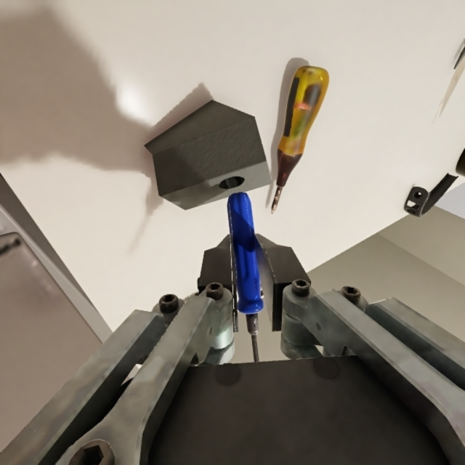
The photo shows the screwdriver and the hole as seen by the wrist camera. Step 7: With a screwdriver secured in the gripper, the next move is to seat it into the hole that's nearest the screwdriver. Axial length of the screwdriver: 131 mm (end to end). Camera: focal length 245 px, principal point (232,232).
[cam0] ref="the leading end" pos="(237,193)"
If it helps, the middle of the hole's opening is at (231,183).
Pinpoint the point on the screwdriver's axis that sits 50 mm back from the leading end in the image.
(247,280)
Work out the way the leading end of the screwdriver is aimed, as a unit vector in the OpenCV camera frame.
[-0.11, -0.99, 0.10]
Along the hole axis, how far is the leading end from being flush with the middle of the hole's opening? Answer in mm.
8.5 mm
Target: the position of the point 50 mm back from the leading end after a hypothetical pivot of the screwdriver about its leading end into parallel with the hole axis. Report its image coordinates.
(257,279)
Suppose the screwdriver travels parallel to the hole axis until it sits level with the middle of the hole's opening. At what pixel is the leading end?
(234,180)
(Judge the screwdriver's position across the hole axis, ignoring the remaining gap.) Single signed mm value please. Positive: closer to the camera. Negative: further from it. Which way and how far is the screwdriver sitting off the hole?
2.3
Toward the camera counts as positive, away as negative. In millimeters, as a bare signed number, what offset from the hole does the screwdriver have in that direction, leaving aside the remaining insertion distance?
2.3
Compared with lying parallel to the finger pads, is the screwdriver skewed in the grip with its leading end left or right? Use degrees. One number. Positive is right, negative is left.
-3
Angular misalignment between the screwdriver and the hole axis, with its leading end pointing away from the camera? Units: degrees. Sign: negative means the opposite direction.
-6
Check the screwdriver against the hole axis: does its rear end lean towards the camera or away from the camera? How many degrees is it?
away, 6°
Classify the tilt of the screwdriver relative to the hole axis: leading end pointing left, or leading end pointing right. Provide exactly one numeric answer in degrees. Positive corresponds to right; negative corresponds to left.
+7
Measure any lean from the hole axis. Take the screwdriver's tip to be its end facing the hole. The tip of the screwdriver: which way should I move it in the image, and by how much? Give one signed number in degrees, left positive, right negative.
7°
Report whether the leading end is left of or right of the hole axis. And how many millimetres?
right, 2.1 mm
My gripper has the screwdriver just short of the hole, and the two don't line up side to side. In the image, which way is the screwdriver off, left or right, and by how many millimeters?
Right, 2.1 mm
